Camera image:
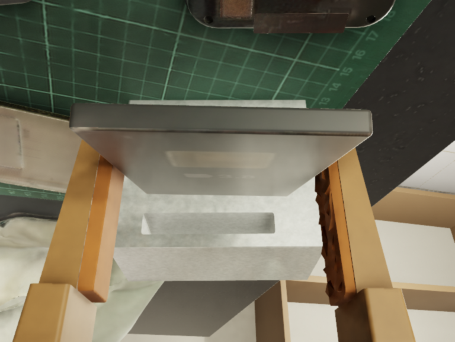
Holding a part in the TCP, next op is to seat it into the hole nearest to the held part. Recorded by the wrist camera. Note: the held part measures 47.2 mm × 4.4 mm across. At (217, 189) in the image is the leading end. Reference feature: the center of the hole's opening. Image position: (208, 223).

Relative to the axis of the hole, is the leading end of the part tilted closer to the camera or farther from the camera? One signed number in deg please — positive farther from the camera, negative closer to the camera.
21

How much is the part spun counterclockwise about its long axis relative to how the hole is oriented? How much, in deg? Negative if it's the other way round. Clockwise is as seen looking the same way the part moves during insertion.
-1
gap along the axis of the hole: 28.8 mm
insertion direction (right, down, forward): [-0.01, 0.52, 0.85]
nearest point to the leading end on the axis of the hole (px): (206, 187)
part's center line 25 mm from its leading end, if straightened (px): (216, 145)

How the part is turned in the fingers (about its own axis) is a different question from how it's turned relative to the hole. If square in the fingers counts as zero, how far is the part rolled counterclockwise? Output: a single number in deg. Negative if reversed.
0
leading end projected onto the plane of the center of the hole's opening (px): (218, 224)
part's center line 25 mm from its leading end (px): (218, 176)
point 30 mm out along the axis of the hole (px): (205, 185)
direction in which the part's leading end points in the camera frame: [-0.03, 0.18, 0.98]
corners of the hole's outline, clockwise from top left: (143, 212), (273, 212), (275, 233), (140, 234)

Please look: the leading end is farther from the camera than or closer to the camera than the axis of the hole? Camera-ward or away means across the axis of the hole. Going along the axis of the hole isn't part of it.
closer
